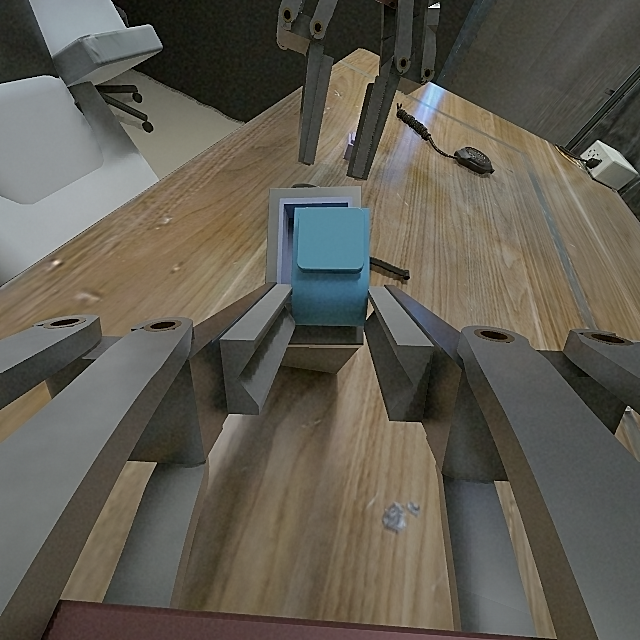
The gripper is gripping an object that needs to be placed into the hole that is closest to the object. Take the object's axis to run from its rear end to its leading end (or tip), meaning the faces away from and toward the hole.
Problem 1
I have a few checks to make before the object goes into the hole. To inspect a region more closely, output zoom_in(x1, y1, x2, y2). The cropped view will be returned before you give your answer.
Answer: zoom_in(150, 150, 450, 450)
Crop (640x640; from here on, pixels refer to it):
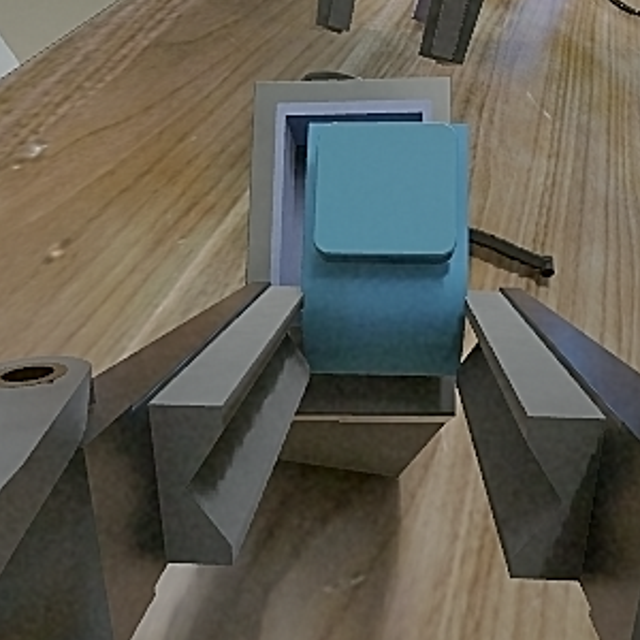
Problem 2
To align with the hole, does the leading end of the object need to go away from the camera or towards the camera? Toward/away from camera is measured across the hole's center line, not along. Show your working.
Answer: Leading end at (385, 269), hole at (352, 210)
Gap along the axis ≈ 5.7 mm
Pushed straight in, it lands at (386, 277)
Its miss has a component of 71.6 px towards the camera
Scale that way ≈ 4.05 px/mm
Offset = 71.6 / 4.05 = 17.7 mm
So: away
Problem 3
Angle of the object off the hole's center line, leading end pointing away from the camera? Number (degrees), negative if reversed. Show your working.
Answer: If it were straight, the object would be seen about 18° from end-on
It's seen about 19° from end-on
Its rear end leans 19 - 18 = 1° away from the camera, so its leading end points towards the camera
So: -1
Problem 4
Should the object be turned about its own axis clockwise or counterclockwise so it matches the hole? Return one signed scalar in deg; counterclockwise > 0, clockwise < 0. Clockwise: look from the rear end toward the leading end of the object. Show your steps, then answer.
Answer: Across its leading end, its midline runs from (315, 268) to (456, 270)
Matched to the hole, that would run from (315, 269) to (456, 269)
So it's rolled about 1° clockwise
So: 1
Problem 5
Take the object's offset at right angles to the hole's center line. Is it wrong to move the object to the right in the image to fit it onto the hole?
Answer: Yes
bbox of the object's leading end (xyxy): [310, 170, 456, 376]
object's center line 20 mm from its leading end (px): (384, 235)
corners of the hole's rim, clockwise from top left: (285, 115), (422, 111), (423, 311), (278, 312)
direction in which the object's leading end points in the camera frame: [0.04, 0.17, 0.98]
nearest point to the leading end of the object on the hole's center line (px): (350, 199)
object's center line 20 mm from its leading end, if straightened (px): (382, 237)
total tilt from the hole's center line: 2°
